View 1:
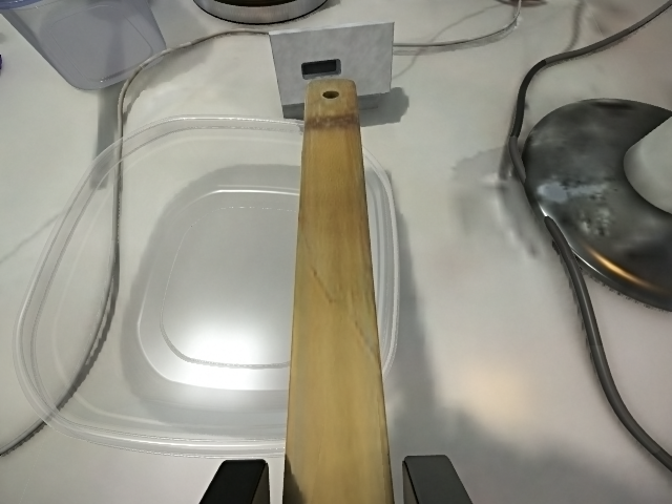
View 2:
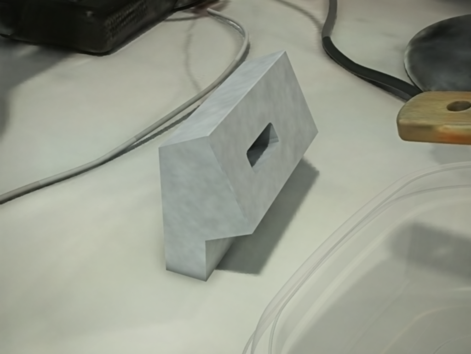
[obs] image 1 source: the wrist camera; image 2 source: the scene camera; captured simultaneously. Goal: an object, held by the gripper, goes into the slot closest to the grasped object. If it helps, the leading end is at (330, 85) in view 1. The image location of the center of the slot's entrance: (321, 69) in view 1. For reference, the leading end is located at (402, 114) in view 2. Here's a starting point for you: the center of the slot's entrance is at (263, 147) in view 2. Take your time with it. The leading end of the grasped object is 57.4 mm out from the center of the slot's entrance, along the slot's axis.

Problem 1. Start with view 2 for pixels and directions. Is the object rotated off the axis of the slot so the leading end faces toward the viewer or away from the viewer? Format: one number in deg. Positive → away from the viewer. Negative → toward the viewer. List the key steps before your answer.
Leading end at (402, 114)
10 mm back along its center line: (431, 116)
If it were straight, that would be at (432, 108)
The difference has a component of 0.8 px toward the viewer
At about 0.86 px/mm, that's 0.8 / 0.86 = 0.9 mm
Its back end leans asin(0.9 / 10) = 5° that way, so its leading end points away from the viewer
Answer: +5

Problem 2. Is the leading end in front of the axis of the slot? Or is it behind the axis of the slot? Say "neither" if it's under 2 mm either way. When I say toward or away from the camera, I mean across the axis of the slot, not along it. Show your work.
View 2: leading end at (402, 114), slot at (263, 147)
View 1: leading end at (330, 85), slot at (321, 69)
Let g be the gap along the axis, d the offset away from view 2's camera, and s the offset downward in view 2
s ≈ -0.8 mm
In view 2 it looks 48.1 mm out along the axis: 0.87 g + 0.49 d = 48.1
In view 1 it looks 8.2 mm out along the axis: 0.21 g + 0.86 d + 0.47 s = 8.2
Solving: g = 57.6 mm, d = -4.1 mm
Answer: In front

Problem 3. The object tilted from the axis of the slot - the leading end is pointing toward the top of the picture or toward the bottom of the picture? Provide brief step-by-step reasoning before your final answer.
Leading end at (402, 114)
10 mm back along its center line: (431, 116)
If it were straight, that would be at (432, 108)
The difference has a component of 7.6 px toward the bottom of the picture
At about 3.05 px/mm, that's 7.6 / 3.05 = 2.5 mm
Its back end leans asin(2.5 / 10) = 14° that way, so its leading end points toward the top of the picture
Answer: Up

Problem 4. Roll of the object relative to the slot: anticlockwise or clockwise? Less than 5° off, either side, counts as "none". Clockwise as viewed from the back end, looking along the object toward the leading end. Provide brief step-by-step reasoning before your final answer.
Across its leading end, its midline runs from (401, 104) to (404, 125)
Matched to the slot, that would run from (401, 104) to (404, 124)
So it's rolled about 1° clockwise
Answer: none
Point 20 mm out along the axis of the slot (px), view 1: (326, 75)
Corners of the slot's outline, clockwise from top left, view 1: (300, 63), (340, 58), (341, 75), (302, 80)
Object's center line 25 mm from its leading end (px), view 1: (331, 109)
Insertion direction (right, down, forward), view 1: [-0.19, -0.65, 0.74]
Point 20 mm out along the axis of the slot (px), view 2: (309, 137)
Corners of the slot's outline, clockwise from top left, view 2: (270, 120), (280, 142), (255, 176), (245, 153)
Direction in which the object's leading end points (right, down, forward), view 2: [-0.81, -0.10, 0.58]
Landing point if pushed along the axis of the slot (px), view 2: (257, 146)
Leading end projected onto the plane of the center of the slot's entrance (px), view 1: (316, 66)

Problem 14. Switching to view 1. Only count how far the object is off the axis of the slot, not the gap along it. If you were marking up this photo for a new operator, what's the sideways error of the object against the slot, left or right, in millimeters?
Left, 3.7 mm

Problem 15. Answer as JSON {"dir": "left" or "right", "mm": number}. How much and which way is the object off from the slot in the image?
{"dir": "left", "mm": 3.7}
